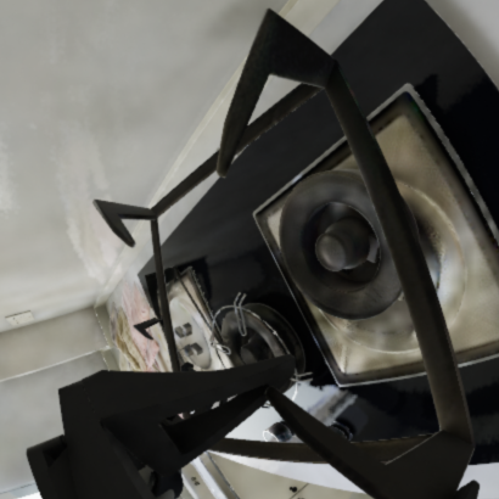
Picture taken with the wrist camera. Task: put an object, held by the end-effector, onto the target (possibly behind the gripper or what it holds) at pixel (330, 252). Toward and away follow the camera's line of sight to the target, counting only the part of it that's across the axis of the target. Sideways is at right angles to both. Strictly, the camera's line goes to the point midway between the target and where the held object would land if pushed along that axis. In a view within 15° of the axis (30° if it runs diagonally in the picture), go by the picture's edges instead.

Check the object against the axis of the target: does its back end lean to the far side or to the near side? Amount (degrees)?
12° to the near side
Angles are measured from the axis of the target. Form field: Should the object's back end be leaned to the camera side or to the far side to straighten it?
The back end should be leaned 12° to the far side.
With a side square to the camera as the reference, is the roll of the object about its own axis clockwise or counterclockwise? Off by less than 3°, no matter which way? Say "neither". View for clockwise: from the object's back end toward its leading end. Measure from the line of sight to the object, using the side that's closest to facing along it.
counterclockwise
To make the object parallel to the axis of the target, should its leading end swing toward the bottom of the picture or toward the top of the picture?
up
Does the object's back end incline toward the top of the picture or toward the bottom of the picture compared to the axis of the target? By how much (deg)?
15° up
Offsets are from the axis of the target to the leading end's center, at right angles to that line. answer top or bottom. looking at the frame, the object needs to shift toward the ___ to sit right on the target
top
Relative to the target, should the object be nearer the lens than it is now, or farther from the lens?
Nearer
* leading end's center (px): (249, 297)
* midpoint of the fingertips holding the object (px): (376, 426)
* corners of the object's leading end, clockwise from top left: (149, 210), (335, 57), (477, 450), (191, 446)
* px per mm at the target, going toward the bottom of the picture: 1.3
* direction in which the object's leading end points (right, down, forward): [0.68, 0.18, 0.71]
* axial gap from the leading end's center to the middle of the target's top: 80.8 mm
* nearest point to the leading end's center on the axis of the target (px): (253, 290)
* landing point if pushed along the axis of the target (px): (326, 258)
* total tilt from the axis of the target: 19°
